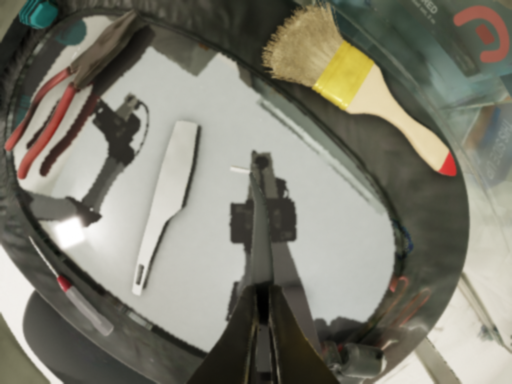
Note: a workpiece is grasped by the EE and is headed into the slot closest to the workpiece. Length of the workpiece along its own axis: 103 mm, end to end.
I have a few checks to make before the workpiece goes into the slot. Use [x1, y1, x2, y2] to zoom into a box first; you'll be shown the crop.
[200, 284, 300, 384]
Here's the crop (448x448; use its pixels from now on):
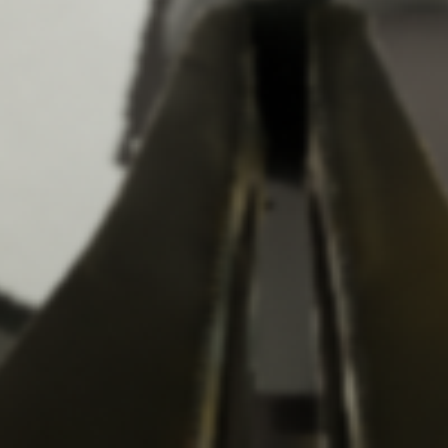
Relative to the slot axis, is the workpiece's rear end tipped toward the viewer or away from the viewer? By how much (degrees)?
away, 0.5°
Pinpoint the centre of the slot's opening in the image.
(322, 414)
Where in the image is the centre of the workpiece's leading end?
(287, 386)
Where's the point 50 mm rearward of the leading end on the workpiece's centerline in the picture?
(278, 50)
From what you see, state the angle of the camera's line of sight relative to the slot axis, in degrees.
37.1°
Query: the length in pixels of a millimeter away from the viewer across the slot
6.1
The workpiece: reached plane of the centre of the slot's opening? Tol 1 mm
no
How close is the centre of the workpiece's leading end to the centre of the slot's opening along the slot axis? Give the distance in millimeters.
6 mm
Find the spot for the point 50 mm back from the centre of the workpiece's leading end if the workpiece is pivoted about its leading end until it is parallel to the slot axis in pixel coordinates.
(288, 52)
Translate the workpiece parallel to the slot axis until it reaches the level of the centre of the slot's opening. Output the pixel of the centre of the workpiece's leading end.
(287, 417)
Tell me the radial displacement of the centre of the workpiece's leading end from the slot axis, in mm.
4 mm
